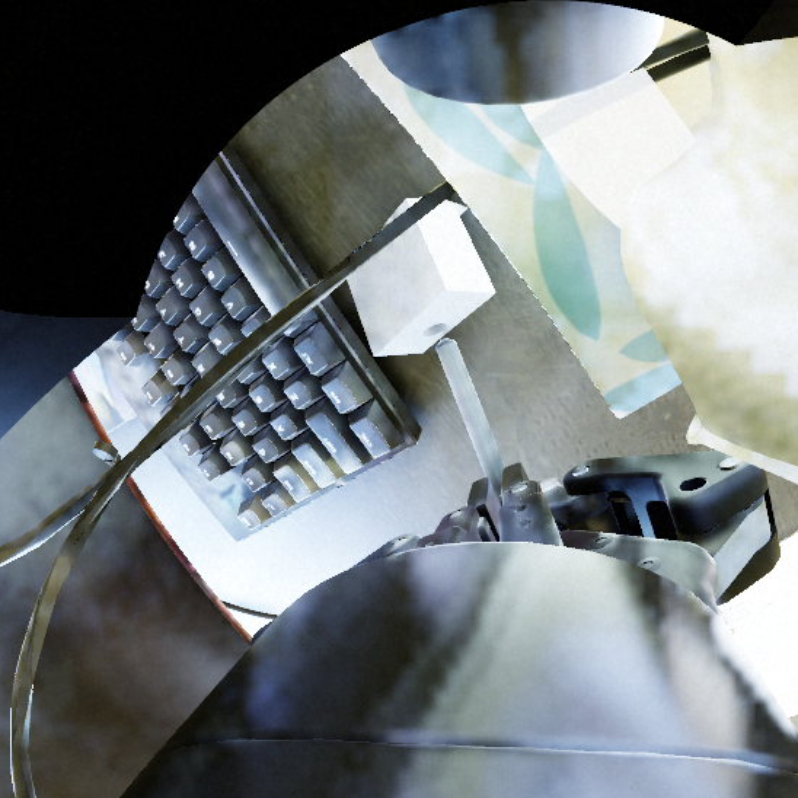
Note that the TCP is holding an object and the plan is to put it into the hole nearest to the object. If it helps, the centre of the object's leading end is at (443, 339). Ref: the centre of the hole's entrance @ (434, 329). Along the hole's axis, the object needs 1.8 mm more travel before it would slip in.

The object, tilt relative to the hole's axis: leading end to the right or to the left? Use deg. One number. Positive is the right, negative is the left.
+1

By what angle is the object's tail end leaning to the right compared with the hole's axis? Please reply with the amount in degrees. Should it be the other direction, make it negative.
-1

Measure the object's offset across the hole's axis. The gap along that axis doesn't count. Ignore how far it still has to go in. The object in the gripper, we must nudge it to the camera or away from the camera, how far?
To the camera, 9.0 mm.

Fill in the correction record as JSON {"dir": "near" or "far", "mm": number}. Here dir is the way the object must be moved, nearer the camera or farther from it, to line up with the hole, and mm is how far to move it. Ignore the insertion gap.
{"dir": "near", "mm": 9.0}

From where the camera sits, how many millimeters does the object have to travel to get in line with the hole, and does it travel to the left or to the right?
1.7 mm, to the left

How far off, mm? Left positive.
-1.7 mm
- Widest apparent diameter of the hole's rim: 26 px
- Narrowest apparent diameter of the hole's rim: 9 px
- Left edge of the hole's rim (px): (422, 334)
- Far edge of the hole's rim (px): (436, 334)
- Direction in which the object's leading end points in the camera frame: [-0.36, -0.92, 0.17]
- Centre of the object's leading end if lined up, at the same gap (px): (436, 333)
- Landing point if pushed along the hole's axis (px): (441, 335)
